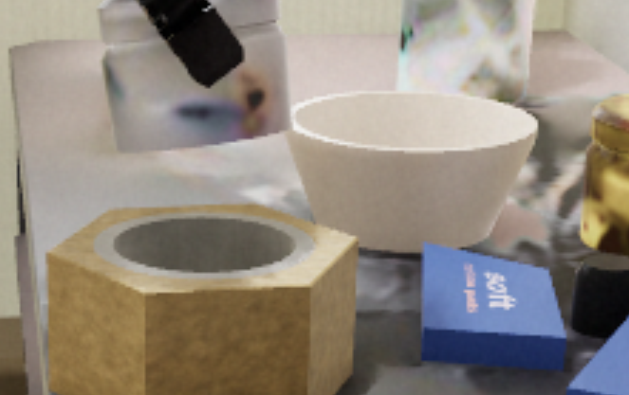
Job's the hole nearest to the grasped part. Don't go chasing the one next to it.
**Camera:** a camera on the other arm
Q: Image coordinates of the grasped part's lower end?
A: (204, 138)
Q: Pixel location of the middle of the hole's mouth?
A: (203, 243)
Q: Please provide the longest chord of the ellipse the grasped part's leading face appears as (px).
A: 180
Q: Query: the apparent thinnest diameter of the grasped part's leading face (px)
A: 16
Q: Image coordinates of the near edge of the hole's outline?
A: (203, 272)
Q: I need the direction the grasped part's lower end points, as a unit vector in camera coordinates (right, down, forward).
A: [0.13, 0.96, 0.25]
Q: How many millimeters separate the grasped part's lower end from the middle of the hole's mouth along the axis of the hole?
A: 37 mm
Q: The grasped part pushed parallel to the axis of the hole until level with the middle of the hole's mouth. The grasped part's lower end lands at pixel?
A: (202, 243)
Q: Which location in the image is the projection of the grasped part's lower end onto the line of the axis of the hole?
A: (205, 138)
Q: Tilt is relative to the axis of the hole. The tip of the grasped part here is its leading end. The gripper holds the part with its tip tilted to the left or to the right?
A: The tip is tilted to the right.
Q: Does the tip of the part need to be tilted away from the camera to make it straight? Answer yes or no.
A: yes
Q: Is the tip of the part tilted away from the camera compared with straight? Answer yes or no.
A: no
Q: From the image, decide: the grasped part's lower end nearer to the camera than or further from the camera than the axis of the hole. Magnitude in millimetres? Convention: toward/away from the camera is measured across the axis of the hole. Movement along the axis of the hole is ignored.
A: Hard to tell from this view: somewhere between 2 mm nearer and 11 mm further. I'd look again from closer, or from another side.
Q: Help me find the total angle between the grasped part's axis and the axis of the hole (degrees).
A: 12
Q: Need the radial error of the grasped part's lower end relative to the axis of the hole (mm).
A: 1
